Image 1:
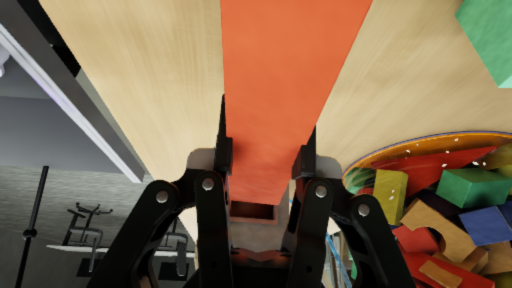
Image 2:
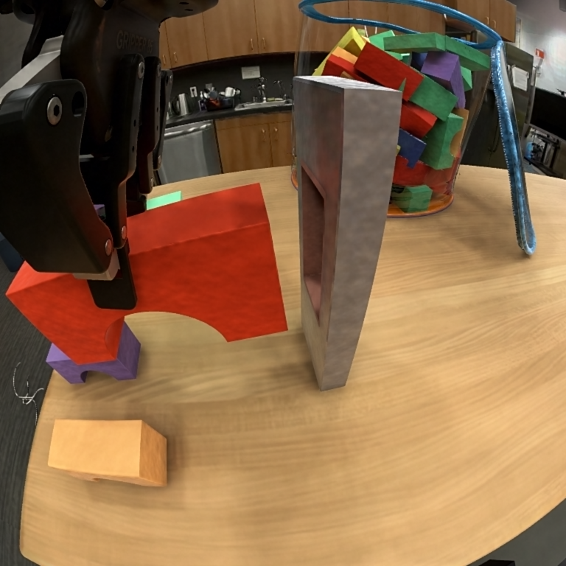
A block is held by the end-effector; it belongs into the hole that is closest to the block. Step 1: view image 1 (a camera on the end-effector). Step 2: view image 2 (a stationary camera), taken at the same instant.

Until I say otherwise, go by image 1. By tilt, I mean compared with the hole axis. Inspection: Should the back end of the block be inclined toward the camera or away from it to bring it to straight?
The back end should be inclined 3° toward the camera.
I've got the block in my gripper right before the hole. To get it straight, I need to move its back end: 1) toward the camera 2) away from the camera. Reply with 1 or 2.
1
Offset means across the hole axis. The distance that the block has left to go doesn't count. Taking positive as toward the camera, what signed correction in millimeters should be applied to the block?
+6.0 mm
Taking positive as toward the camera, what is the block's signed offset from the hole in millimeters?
-6.0 mm
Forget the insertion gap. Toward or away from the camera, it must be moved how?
Toward the camera
